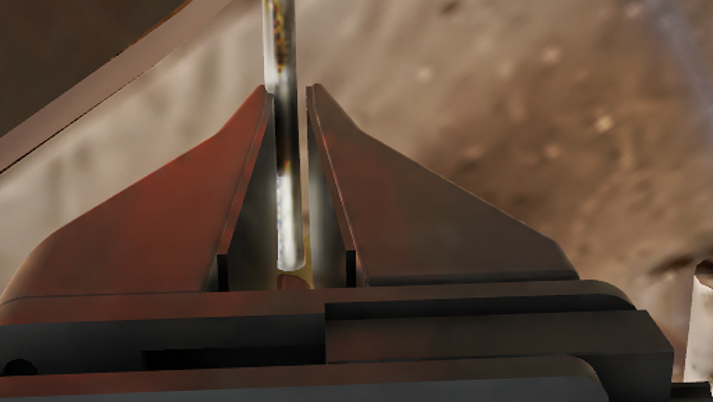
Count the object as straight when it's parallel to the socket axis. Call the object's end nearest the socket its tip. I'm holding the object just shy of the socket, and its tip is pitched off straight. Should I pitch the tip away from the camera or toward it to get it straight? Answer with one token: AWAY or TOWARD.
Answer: AWAY
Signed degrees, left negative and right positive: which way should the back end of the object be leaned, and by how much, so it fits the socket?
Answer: +8°
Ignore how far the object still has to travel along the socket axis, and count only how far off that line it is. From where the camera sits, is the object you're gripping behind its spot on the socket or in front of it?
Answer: Behind
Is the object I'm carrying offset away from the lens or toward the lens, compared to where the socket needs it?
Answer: It's offset away from the lens.
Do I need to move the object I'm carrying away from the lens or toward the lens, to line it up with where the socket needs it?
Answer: I need to move it toward the lens.
